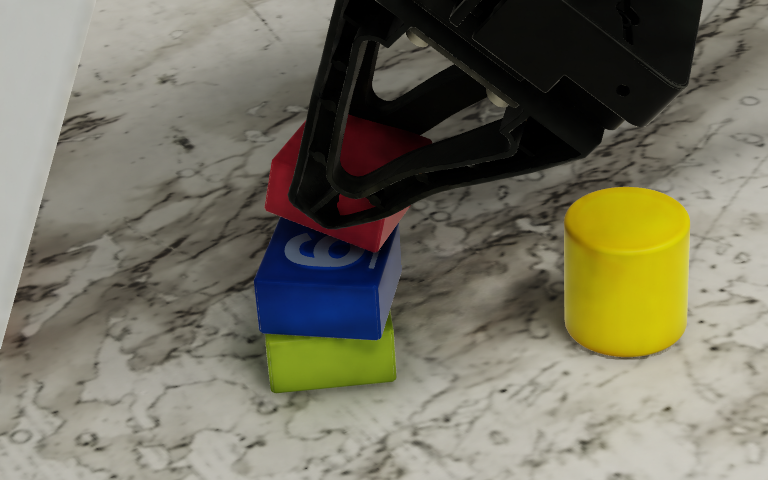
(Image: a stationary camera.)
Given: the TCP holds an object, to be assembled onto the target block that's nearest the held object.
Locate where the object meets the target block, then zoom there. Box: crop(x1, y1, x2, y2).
crop(240, 50, 530, 340)
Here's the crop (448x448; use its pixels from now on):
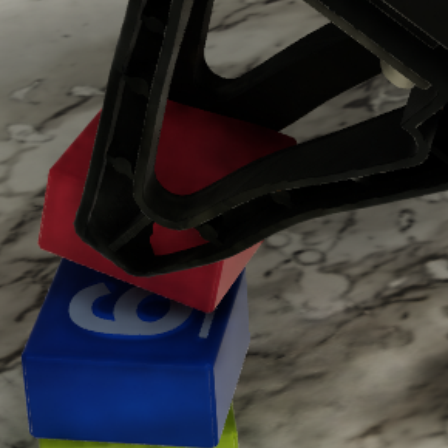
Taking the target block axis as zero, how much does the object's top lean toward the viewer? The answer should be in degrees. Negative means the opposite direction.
6
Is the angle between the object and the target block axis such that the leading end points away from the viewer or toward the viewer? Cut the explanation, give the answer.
Away
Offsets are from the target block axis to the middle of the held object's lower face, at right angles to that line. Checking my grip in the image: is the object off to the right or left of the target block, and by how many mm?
Right, 4.9 mm
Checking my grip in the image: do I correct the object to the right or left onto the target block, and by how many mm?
Left, 4.9 mm
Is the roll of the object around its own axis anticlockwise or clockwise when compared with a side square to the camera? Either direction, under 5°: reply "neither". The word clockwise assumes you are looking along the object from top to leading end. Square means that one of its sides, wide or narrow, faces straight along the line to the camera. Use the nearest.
Clockwise
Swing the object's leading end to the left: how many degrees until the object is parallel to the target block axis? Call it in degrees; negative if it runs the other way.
-12
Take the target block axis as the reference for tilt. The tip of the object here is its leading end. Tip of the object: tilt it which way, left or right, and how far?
12° to the right
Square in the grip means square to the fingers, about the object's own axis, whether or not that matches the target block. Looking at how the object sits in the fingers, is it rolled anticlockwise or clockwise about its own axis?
Clockwise
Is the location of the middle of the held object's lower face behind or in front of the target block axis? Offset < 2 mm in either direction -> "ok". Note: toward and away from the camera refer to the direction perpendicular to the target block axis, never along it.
Behind
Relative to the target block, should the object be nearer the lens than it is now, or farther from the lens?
Nearer
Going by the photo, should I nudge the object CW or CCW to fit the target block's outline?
Nudge it 12° CCW.
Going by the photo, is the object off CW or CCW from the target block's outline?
It's off 12° CW.
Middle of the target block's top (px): [135, 306]
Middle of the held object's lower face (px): [161, 232]
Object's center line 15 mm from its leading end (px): [175, 154]
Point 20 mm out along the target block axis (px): [125, 194]
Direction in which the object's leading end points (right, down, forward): [-0.16, 0.78, 0.61]
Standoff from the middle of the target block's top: 5.1 mm
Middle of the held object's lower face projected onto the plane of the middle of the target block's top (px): [163, 260]
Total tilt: 14°
